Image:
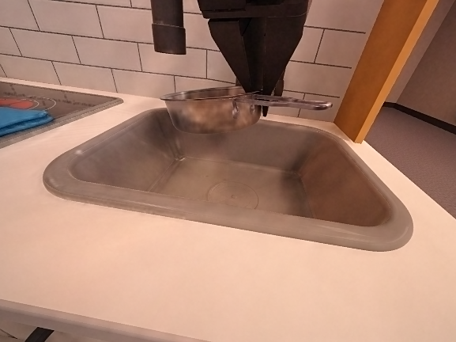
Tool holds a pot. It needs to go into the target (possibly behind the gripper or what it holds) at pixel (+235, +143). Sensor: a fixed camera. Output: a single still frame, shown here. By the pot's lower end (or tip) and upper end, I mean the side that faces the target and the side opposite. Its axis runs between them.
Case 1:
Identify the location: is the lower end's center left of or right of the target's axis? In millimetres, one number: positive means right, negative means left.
-19.4

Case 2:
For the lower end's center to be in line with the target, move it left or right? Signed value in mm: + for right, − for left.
19.4

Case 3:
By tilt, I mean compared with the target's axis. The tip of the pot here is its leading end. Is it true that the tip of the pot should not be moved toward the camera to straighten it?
Yes

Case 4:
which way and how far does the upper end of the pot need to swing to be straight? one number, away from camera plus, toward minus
-5°

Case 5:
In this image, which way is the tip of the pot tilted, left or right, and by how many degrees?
Right, 10 degrees

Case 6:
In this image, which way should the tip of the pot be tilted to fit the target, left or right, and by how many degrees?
Left, 10 degrees

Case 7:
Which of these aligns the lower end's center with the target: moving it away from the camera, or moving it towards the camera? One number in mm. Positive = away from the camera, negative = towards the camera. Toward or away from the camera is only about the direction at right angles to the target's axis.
-25.8

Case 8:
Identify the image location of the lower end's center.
(217, 122)

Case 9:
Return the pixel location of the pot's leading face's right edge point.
(258, 119)

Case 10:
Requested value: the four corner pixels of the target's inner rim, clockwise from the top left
(37, 173), (160, 106), (328, 129), (422, 237)

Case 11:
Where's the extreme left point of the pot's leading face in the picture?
(177, 125)

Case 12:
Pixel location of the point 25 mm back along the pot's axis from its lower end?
(214, 96)

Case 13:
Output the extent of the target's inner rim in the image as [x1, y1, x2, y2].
[37, 106, 422, 237]

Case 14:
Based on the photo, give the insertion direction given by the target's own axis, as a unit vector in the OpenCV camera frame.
[-0.10, 0.83, 0.56]

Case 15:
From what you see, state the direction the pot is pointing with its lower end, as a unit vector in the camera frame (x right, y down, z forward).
[0.08, 0.88, 0.47]

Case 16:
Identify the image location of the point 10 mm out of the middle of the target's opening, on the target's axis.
(236, 133)

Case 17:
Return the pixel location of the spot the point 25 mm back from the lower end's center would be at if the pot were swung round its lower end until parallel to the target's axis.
(219, 96)

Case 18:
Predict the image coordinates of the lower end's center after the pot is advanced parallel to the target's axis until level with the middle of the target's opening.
(217, 131)

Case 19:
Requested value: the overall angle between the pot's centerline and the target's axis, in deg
11°
